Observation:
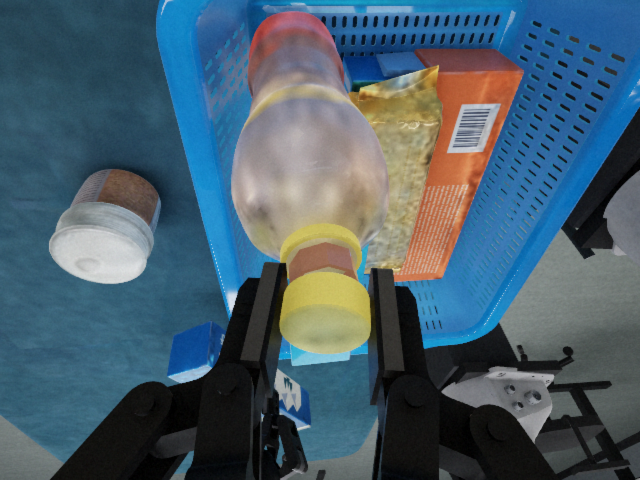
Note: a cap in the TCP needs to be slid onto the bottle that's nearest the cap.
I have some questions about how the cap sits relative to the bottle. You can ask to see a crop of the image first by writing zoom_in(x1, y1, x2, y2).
zoom_in(260, 240, 390, 370)
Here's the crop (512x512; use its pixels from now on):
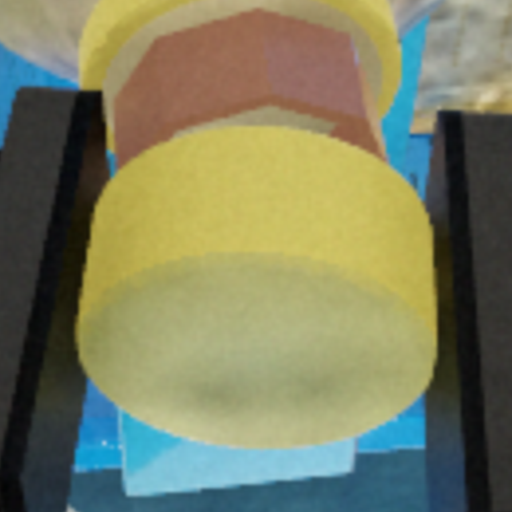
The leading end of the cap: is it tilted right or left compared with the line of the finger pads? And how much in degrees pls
Left, 1 degree
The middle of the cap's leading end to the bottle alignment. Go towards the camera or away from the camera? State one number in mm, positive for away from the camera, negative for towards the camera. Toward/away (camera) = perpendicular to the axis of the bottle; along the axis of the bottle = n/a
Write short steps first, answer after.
Leading end at (261, 227), bottle at (256, 185)
Gap along the axis ≈ 2.8 mm
Pushed straight on, it lands at (258, 201)
Its miss has a component of 16.2 px away from the camera
Scale that way ≈ 6.89 px/mm
Offset = 16.2 / 6.89 = 2.4 mm
So: -2.4
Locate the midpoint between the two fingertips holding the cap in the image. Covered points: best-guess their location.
(263, 224)
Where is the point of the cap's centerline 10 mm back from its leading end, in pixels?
(257, 326)
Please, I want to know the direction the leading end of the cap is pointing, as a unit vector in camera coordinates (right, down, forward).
[0.05, -0.70, 0.71]
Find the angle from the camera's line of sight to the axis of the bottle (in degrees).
53 degrees
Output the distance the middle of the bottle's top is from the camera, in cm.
13.1 cm
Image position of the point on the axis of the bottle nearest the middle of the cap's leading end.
(259, 211)
